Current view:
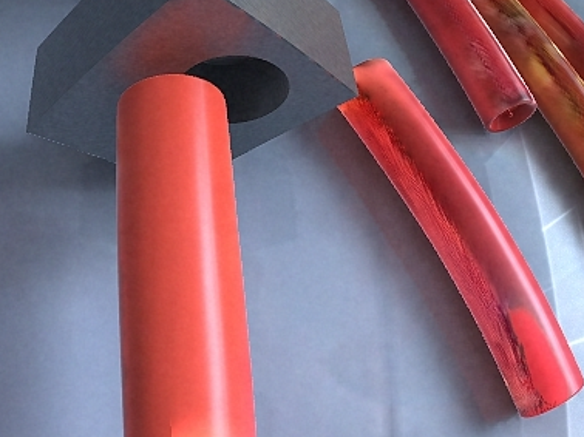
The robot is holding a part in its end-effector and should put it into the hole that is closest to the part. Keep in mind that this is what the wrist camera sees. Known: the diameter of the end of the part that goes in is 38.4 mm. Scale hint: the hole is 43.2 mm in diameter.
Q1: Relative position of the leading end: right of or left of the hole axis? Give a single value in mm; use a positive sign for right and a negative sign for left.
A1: -22.4

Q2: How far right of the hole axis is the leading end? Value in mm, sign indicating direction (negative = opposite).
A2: -22.4
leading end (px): (171, 106)
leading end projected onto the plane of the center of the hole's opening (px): (170, 80)
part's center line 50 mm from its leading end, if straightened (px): (174, 232)
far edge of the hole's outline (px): (231, 123)
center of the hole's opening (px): (232, 91)

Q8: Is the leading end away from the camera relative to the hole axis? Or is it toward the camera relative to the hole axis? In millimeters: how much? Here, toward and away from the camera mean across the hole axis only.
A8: toward, 8.9 mm

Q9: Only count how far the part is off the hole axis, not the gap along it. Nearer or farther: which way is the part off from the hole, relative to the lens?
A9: Nearer
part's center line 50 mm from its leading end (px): (176, 232)
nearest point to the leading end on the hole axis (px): (234, 117)
